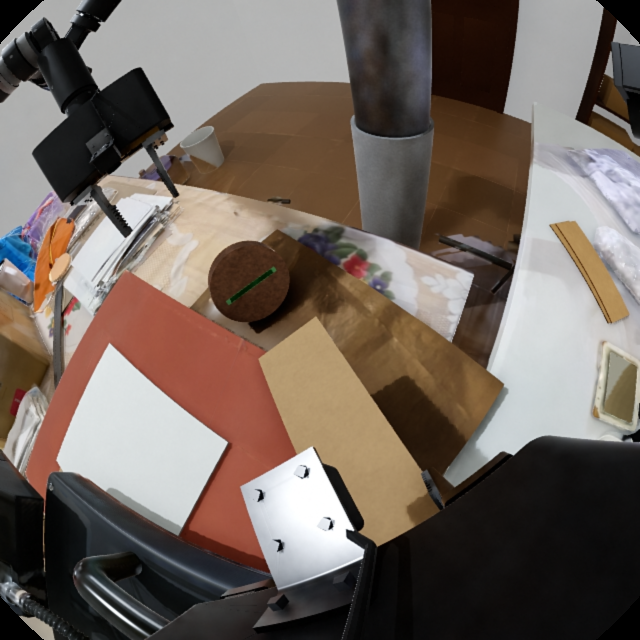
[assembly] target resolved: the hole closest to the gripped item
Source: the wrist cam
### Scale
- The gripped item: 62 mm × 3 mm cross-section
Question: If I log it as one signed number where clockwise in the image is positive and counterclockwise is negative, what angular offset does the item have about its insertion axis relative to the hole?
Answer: -5°

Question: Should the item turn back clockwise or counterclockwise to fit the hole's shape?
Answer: clockwise

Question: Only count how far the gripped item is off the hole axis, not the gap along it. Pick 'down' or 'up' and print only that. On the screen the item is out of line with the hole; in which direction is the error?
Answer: up

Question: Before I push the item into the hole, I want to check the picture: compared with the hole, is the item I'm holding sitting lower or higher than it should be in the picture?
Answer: higher

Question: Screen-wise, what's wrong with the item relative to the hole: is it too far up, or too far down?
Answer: It's too far up on the screen.

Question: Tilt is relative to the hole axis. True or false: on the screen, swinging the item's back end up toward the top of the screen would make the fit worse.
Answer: False

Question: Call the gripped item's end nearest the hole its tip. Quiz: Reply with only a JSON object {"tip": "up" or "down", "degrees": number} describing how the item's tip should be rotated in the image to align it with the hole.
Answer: {"tip": "down", "degrees": 8}

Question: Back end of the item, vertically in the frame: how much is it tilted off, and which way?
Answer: 8°, down

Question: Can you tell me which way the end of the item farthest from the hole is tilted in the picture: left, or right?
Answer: Left

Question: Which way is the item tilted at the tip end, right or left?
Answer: Right
